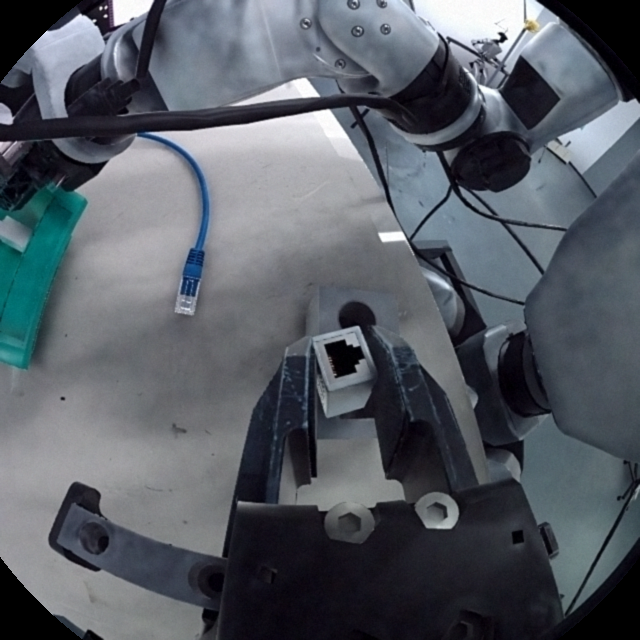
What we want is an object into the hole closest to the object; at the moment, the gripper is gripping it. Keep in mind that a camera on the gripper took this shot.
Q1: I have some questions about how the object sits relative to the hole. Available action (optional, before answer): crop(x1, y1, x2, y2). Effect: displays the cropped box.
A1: crop(240, 290, 430, 480)
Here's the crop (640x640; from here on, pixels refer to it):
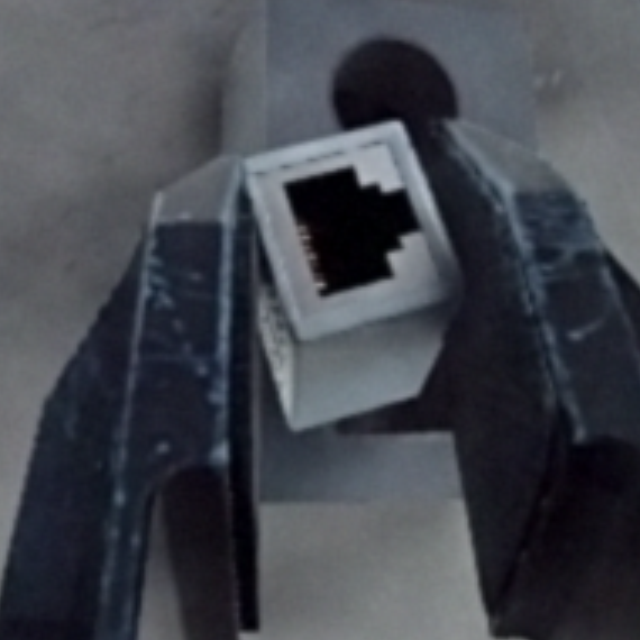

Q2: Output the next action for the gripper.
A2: Swing the object's rear end 16° down in the image and 9° away from the camera, pivoting on its leading end. Roll it 15° clockwise, as seen from its rear end. Move the object 3.7 mm down in the image and 11.0 mm away from the camera. Then push it straight in.

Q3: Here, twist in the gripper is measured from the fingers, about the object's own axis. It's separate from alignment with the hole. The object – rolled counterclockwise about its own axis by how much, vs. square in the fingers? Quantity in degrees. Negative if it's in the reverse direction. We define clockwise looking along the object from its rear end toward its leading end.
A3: 15
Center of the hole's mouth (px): [403, 352]
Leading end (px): [333, 343]
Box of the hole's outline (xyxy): [334, 270, 471, 435]
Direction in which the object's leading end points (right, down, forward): [0.01, 0.55, 0.84]
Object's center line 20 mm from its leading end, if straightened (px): [385, 325]
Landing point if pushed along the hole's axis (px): [321, 347]
